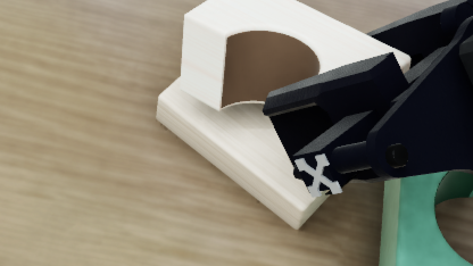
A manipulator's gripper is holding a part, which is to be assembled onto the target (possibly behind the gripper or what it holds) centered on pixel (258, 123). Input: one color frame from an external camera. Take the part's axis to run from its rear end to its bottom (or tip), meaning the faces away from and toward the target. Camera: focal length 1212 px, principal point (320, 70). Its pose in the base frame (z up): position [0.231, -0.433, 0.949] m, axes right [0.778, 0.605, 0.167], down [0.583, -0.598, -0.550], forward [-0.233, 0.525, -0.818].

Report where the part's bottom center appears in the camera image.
(288, 112)
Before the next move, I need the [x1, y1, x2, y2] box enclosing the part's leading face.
[179, 51, 398, 182]
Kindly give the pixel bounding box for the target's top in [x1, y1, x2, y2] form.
[155, 41, 360, 212]
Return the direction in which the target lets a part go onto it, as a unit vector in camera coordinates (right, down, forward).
[-0.17, 0.55, 0.82]
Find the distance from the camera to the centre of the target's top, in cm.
37.0 cm
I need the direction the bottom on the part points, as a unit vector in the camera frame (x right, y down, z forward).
[-0.12, 0.80, 0.59]
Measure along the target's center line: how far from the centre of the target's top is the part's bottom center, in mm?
13 mm
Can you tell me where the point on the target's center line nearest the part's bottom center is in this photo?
(263, 101)
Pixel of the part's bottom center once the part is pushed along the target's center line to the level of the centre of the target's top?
(282, 135)
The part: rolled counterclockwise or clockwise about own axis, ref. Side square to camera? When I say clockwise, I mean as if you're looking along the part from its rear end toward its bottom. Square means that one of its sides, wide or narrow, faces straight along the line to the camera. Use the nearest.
clockwise
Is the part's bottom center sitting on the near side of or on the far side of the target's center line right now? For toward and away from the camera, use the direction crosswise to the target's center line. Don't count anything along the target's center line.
near side
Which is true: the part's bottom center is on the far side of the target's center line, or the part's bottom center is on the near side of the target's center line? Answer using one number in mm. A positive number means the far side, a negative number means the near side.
-2
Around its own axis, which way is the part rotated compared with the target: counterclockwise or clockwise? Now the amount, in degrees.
0°
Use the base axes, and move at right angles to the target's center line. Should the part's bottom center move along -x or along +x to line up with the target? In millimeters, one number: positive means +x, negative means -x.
-8
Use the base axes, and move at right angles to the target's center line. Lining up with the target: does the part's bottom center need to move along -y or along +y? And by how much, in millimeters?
-y, 2 mm
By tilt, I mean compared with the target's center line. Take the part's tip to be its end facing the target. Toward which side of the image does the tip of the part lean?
Right
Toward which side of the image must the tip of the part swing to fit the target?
Left
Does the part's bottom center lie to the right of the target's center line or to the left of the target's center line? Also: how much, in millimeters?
right, 8 mm
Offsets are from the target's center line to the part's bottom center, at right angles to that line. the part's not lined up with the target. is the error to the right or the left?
to the right
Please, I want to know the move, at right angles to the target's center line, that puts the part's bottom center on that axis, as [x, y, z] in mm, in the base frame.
[-7.9, -2.0, 0.0]
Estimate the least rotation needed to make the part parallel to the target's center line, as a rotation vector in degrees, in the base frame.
[14, 14, 0]
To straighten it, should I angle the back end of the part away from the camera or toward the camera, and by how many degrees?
Toward the camera, 18 degrees
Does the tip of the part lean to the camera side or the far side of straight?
It leans to the camera side, by 18°.
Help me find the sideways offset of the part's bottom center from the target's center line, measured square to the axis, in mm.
8 mm
